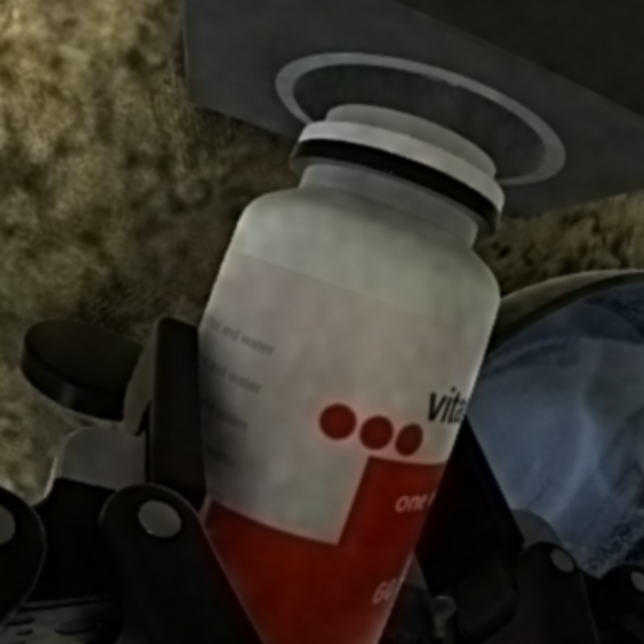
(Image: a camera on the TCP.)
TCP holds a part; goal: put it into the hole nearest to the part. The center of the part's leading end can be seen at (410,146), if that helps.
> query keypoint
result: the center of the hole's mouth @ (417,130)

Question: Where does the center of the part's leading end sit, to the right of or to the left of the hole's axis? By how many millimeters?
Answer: Left, 0.4 mm
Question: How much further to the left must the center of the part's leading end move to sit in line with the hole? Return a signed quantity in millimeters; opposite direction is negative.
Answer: -0.4
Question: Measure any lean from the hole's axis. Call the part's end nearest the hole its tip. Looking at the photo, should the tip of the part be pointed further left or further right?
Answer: It should be pointed further left.
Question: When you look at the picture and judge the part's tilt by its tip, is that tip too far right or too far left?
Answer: The tip is too far right.
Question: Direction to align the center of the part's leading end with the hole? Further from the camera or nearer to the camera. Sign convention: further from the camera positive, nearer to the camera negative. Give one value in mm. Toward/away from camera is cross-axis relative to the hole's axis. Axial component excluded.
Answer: 3.9
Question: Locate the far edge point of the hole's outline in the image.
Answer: (406,165)
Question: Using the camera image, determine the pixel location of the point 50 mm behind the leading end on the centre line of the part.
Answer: (322,398)
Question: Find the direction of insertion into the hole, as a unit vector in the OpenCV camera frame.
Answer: [0.27, -0.94, 0.22]
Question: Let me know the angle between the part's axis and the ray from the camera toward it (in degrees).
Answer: 73°
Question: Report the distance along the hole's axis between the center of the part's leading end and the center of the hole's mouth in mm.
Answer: 5.0 mm
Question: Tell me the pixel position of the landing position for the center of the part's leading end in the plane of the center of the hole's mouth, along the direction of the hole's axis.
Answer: (417,122)
